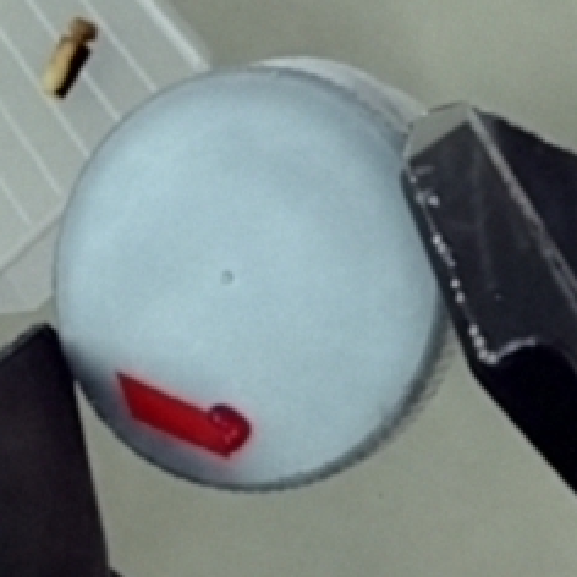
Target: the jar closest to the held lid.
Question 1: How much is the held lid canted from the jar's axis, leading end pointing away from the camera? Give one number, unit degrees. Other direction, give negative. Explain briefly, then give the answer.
If it were straight, the held lid would be seen about 19° from end-on
It's seen about 24° from end-on
Its back end leans 24 - 19 = 5° further from the camera, so its leading end points nearer to the camera
Answer: -5
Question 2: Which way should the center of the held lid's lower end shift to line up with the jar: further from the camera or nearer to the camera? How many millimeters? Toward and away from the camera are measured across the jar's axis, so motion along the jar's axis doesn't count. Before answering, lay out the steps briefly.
Leading end at [261, 279], jar at [279, 208]
Gap along the axis ≈ 17.0 mm
Pushed straight on, it lands at [300, 285]
Its miss has a component of 41.4 px nearer to the camera
Scale that way ≈ 6.88 px/mm
Offset = 41.4 / 6.88 = 6.0 mm
Answer: further, 6.0 mm
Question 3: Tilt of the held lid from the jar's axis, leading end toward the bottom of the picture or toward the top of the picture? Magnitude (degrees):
up, 3 deg
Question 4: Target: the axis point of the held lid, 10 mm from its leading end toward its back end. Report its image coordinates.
[225, 277]
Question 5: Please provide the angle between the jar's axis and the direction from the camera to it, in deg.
19 deg
